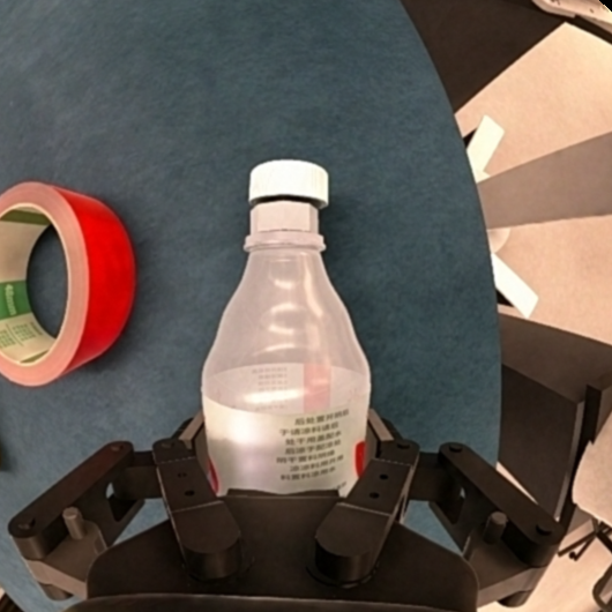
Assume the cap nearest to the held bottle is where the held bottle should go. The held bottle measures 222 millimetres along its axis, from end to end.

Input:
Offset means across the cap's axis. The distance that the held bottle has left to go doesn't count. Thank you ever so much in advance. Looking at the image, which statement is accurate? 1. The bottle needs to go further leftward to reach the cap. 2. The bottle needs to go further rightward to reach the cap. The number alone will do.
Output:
2
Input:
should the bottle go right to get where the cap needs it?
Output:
yes
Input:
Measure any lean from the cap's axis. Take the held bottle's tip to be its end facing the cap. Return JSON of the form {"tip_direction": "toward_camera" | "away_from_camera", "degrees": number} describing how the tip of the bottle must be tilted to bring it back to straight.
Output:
{"tip_direction": "toward_camera", "degrees": 4}
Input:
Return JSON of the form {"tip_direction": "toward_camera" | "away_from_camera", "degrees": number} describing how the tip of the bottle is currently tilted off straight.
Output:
{"tip_direction": "away_from_camera", "degrees": 4}
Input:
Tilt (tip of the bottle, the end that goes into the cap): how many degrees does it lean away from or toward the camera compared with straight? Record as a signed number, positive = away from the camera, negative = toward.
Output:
4°
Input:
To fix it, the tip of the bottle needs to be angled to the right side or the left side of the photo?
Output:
It needs to be angled to the right side.
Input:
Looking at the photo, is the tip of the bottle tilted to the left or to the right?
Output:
To the left.
